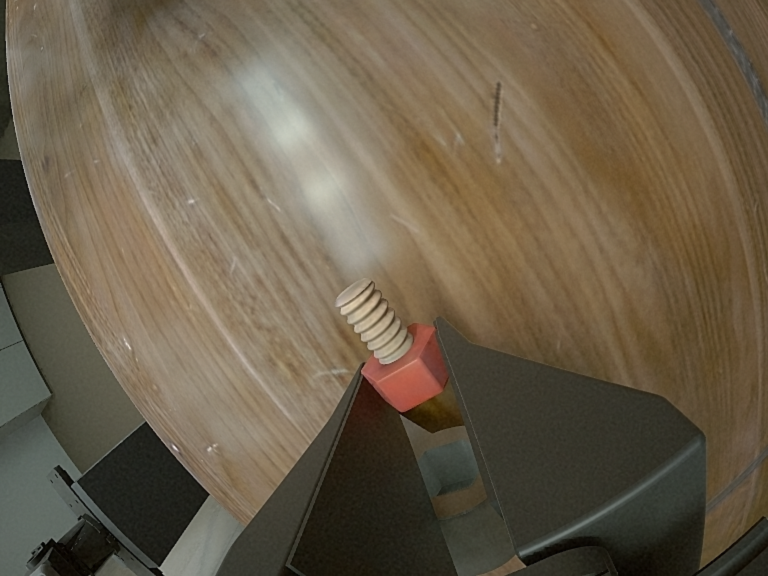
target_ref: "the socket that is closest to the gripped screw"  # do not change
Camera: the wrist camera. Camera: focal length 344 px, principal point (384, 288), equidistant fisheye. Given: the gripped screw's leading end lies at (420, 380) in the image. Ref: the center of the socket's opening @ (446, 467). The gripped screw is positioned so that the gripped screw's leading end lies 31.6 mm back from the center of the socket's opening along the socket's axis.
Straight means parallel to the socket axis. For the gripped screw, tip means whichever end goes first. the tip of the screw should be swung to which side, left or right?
left
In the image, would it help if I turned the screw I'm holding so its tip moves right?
No
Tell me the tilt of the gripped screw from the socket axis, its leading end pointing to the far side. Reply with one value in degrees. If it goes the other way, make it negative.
4
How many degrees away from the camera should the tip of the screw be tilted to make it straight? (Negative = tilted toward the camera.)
-4°
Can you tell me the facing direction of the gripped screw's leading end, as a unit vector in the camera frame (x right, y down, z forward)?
[0.57, 0.79, 0.24]
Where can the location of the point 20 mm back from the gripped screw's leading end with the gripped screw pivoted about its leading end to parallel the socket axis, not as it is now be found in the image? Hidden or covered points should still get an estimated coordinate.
(394, 319)
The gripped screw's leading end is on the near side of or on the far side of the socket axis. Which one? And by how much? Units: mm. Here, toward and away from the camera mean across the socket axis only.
2.7 mm to the far side
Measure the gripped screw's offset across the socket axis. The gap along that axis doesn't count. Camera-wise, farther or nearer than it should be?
Farther
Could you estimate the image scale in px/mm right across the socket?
3.1
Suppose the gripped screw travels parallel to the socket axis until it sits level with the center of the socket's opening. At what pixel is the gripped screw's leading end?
(453, 458)
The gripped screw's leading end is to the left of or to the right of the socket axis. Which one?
right
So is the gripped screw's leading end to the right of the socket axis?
yes
